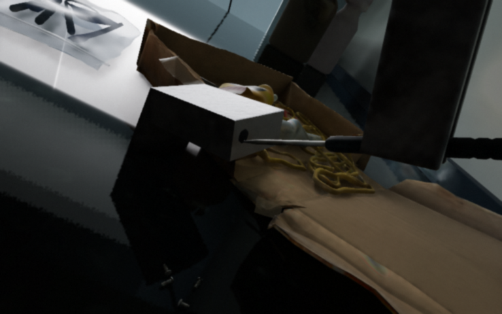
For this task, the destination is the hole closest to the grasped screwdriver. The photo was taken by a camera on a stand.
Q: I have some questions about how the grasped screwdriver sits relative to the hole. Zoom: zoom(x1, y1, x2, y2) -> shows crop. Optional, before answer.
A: zoom(200, 90, 320, 210)
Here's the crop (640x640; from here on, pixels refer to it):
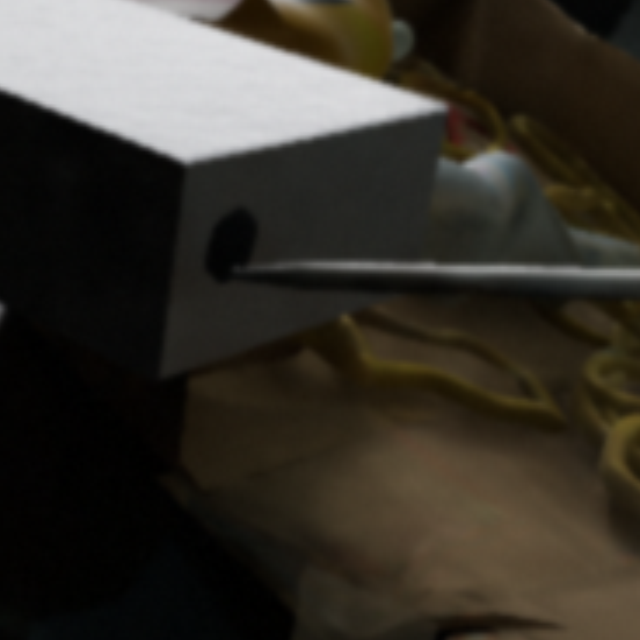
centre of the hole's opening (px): (231,245)
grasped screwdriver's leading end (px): (234,274)
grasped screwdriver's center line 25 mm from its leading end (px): (565,283)
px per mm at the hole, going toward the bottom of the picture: 14.6
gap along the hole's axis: 1.0 mm
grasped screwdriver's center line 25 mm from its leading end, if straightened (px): (544,409)
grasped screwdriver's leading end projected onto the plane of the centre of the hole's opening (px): (223,269)

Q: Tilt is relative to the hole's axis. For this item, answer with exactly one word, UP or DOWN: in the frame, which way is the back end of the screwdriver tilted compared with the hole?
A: UP

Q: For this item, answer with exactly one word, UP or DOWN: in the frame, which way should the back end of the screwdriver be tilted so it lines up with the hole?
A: DOWN

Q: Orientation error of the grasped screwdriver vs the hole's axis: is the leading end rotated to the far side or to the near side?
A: far side

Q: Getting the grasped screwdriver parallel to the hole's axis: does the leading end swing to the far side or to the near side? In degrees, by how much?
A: near side, 4°

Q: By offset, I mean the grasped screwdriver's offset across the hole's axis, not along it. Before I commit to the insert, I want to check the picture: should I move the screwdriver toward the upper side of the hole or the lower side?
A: Move it toward the upper side in the picture.

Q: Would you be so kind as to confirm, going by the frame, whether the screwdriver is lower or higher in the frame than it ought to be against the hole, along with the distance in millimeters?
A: Lower, 1.7 mm
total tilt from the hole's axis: 18°
